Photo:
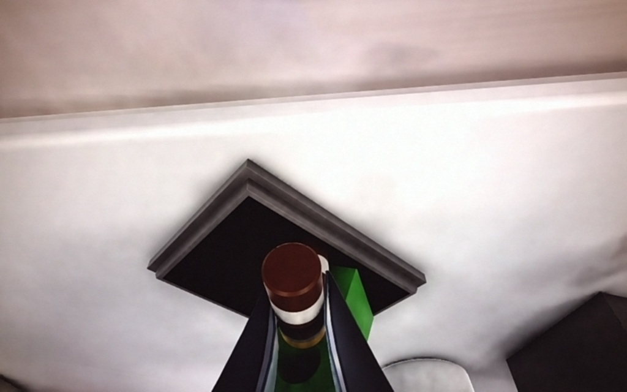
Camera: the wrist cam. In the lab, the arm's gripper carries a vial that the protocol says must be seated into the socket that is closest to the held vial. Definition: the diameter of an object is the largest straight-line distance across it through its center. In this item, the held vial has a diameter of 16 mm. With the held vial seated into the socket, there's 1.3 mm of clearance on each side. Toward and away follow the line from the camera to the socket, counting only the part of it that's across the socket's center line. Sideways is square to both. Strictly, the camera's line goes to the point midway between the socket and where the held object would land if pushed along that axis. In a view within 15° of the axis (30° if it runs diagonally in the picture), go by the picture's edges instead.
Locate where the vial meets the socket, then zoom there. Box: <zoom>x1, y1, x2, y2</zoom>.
<zoom>160, 162, 390, 392</zoom>
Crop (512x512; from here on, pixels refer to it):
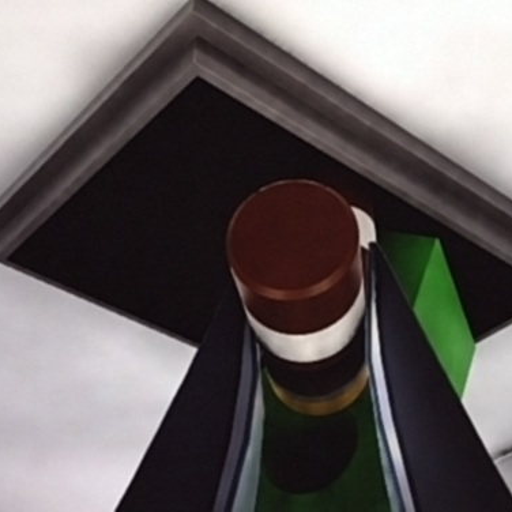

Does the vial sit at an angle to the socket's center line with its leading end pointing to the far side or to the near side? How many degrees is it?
far side, 15 degrees

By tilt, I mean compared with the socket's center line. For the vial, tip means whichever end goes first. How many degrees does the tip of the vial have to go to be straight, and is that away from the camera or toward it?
15°, toward the camera

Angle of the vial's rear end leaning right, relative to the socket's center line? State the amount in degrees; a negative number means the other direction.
6

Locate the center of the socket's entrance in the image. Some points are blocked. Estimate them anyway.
(306, 438)

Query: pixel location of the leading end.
(318, 363)

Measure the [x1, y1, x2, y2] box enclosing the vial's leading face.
[268, 315, 369, 416]

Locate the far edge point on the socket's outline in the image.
(282, 399)

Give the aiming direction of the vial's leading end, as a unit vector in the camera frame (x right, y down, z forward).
[0.06, 0.62, 0.78]

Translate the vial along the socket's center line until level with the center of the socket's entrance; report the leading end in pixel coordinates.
(358, 430)
